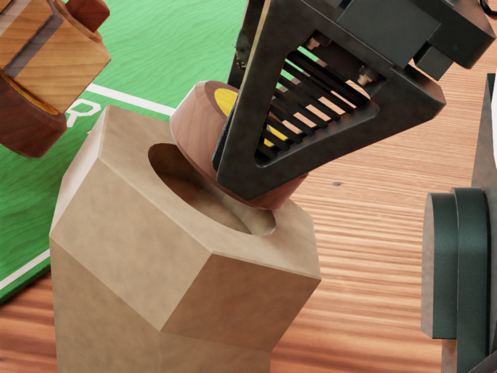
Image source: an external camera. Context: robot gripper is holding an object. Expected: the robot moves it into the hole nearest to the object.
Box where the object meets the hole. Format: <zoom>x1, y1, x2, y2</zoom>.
<zoom>60, 50, 290, 280</zoom>
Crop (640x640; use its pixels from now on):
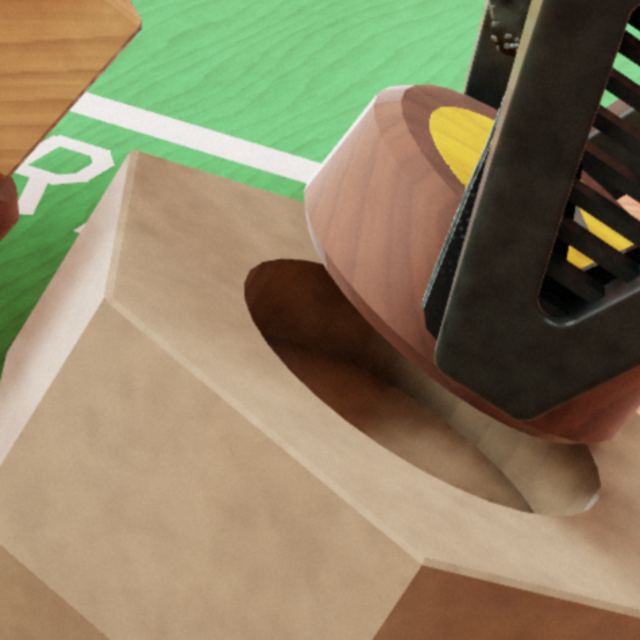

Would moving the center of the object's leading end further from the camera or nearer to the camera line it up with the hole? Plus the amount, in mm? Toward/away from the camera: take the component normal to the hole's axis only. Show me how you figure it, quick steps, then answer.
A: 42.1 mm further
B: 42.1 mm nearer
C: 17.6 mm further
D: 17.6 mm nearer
Leading end at x=452, y=319, hole at x=424, y=384
Gap along the axis ≈ 3.4 mm
Pushed straight in, it lands at x=439, y=339
Its miss has a component of 45.9 px further from the camera
Scale that way ≈ 2.61 px/mm
Offset = 45.9 / 2.61 = 17.6 mm
Answer: D

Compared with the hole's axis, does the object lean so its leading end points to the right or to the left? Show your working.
Leading end at x=452, y=319
10 mm back along its center line: x=499, y=263
If it were straight, that would be at x=492, y=258
The difference has a component of 8.0 px to the right
At about 7.72 px/mm, that's 8.0 / 7.72 = 1.0 mm
Its tail end leans asin(1.0 / 10) = 6° that way, so its leading end points to the left
Answer: left
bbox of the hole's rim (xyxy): [244, 259, 599, 515]
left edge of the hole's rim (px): x=249, y=270
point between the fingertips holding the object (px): x=477, y=306
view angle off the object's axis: 71 deg
